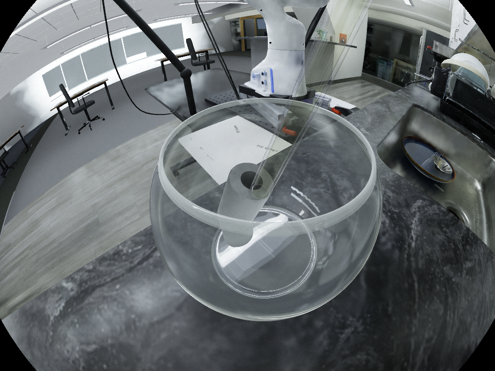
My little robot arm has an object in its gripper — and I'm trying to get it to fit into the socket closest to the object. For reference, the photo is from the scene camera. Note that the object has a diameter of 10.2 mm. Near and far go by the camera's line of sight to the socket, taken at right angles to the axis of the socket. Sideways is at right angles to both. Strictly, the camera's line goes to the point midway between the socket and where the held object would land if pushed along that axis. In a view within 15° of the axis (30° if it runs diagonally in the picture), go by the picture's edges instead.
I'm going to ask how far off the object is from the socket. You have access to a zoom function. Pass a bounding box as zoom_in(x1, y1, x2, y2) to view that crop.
zoom_in(200, 120, 300, 220)
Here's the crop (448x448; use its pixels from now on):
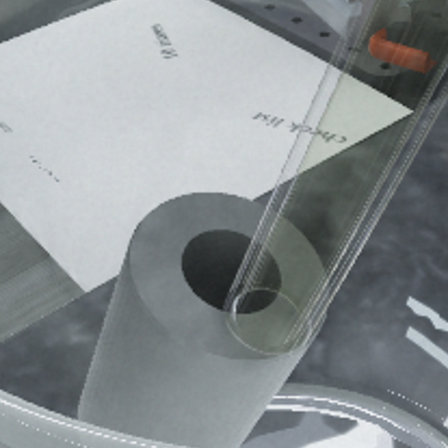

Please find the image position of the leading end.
[267, 318]

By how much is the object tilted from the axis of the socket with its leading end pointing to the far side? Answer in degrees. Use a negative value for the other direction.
-1

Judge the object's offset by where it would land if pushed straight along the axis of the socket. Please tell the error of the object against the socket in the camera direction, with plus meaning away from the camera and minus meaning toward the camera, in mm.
-5 mm

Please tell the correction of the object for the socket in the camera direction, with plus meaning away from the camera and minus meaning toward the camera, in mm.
+5 mm

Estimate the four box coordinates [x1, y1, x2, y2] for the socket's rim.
[181, 229, 281, 314]

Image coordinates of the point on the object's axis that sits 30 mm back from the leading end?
[368, 118]

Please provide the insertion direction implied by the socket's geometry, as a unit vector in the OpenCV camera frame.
[-0.27, 0.57, 0.78]

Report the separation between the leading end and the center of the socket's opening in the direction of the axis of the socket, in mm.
1 mm

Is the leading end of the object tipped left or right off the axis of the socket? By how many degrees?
right, 2°

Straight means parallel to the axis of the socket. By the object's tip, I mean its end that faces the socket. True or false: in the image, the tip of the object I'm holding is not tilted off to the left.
True

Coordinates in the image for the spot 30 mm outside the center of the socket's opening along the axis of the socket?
[325, 77]

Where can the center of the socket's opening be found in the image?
[231, 270]

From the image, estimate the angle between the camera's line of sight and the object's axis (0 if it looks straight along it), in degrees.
41°

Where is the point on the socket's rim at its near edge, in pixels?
[211, 306]
